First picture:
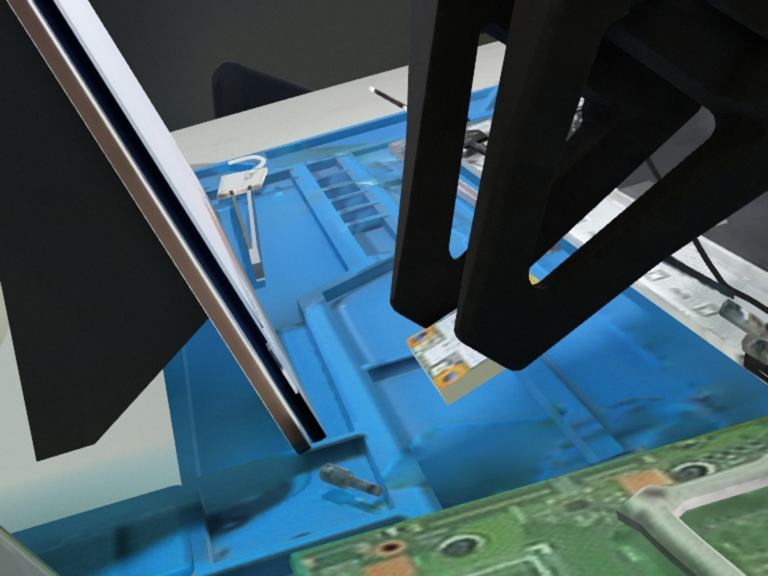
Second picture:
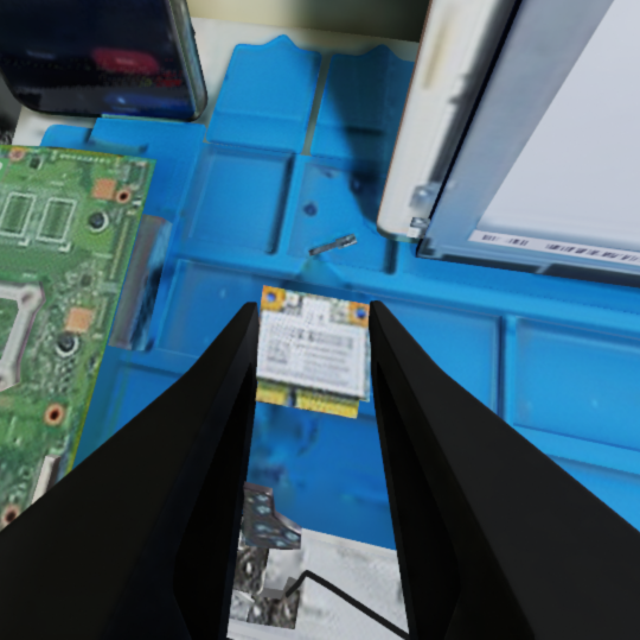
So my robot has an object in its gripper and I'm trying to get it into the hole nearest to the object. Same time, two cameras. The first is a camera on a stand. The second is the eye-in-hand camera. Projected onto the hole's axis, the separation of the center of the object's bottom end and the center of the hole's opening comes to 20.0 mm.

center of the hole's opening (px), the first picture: (489, 438)
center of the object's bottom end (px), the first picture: (491, 340)
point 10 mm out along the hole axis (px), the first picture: (478, 391)
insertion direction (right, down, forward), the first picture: [0.23, 0.92, 0.31]
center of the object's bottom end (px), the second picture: (311, 349)
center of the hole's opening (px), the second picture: (323, 332)
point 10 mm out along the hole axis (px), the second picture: (322, 333)
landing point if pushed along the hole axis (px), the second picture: (316, 346)
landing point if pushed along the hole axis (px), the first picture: (512, 434)
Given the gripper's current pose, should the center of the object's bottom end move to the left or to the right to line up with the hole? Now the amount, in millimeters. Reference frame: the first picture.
left, 4.6 mm
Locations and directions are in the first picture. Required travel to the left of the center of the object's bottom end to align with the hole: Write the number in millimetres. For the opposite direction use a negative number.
4.6
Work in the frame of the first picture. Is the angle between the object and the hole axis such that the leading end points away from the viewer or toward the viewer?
away
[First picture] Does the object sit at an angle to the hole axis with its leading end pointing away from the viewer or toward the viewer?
away
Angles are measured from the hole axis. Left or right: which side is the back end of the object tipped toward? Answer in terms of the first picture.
Left
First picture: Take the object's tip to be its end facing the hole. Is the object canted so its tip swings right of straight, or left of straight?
Right
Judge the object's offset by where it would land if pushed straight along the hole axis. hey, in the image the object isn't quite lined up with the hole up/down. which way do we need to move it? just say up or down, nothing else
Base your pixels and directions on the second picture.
up
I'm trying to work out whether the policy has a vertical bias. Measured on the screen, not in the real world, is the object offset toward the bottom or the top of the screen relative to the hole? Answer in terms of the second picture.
Bottom
